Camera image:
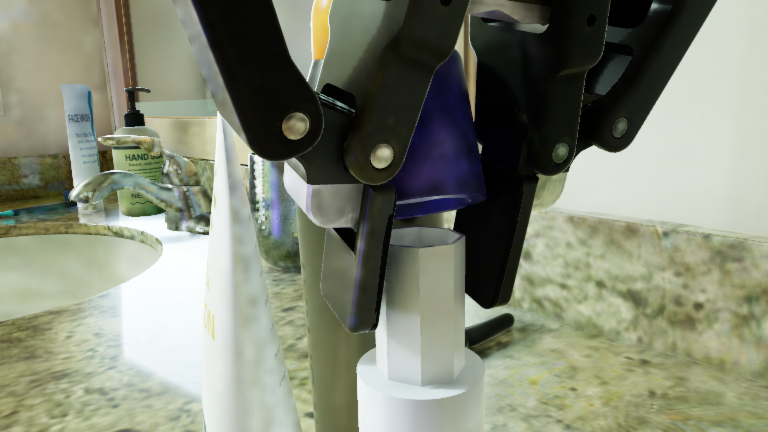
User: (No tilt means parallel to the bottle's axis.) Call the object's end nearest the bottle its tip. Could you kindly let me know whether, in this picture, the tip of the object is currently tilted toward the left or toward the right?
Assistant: The tip is tilted toward the right.
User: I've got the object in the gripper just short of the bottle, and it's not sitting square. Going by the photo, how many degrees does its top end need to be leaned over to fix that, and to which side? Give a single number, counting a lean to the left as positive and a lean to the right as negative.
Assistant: -7°
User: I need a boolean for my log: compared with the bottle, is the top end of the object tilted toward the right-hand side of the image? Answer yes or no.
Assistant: no
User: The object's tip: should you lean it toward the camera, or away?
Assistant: away
